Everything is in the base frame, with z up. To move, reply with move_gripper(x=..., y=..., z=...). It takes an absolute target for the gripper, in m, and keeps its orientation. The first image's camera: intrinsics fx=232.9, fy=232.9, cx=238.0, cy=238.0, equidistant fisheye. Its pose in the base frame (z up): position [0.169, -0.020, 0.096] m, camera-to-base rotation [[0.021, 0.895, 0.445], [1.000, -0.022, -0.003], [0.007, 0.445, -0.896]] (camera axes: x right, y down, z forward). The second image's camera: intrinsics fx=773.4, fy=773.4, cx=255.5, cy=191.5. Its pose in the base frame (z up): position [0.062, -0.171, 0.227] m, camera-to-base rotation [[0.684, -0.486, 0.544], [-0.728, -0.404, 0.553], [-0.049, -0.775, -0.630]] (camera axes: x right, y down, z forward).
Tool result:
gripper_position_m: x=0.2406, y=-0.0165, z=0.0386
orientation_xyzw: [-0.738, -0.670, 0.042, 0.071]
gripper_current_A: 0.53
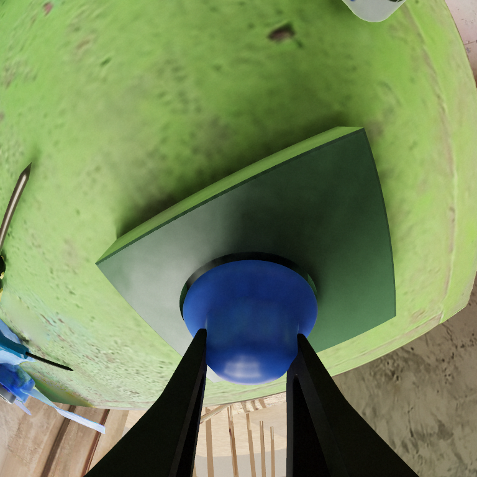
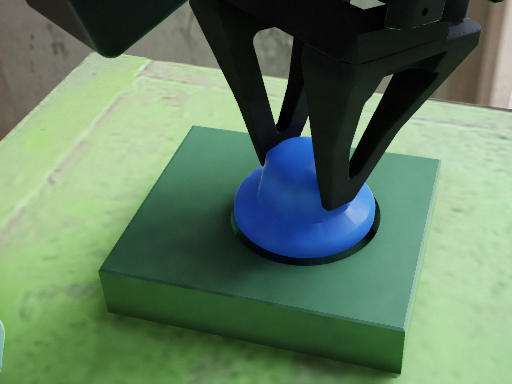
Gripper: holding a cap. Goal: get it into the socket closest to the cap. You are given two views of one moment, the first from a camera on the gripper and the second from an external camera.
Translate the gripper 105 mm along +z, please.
move_gripper(x=0.2406, y=-0.0165, z=0.1436)

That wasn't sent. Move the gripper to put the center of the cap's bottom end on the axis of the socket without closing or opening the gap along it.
move_gripper(x=0.2408, y=-0.0169, z=0.0386)

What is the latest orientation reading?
[-0.738, -0.670, 0.042, 0.071]
